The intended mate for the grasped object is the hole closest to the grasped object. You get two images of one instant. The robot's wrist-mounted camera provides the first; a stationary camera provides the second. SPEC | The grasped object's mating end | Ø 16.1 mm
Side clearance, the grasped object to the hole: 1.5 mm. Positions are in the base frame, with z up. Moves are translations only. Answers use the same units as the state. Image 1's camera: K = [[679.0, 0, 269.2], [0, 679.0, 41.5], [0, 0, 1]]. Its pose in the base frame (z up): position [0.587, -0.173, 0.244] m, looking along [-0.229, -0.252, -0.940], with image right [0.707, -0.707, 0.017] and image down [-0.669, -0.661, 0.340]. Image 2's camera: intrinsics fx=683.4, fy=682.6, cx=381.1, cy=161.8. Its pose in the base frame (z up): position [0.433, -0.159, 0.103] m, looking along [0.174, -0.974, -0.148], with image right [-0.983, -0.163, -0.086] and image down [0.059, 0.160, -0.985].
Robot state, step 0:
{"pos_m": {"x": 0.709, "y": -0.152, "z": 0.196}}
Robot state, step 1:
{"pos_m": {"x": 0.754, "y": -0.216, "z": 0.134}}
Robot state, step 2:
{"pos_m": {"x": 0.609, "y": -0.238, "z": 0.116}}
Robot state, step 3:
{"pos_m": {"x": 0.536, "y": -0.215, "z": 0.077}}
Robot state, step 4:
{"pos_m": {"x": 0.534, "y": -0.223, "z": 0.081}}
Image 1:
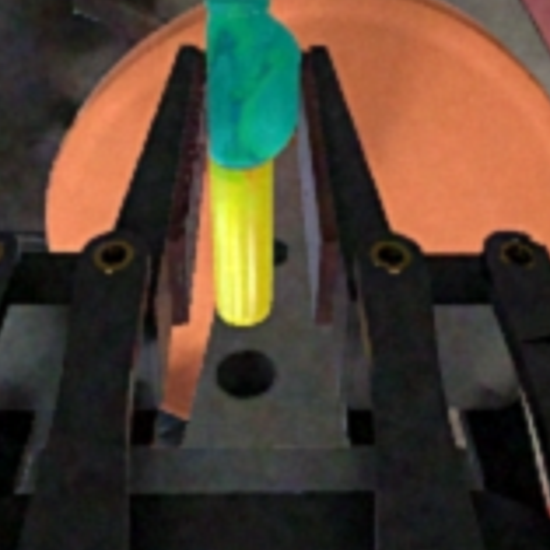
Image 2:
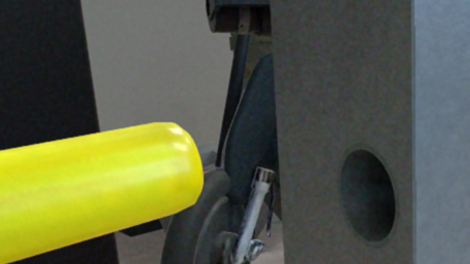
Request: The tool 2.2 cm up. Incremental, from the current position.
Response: {"x": 0.000, "y": 0.000, "z": 0.022}
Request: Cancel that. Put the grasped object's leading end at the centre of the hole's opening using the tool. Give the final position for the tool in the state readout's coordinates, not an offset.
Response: {"x": 0.509, "y": -0.247, "z": 0.068}
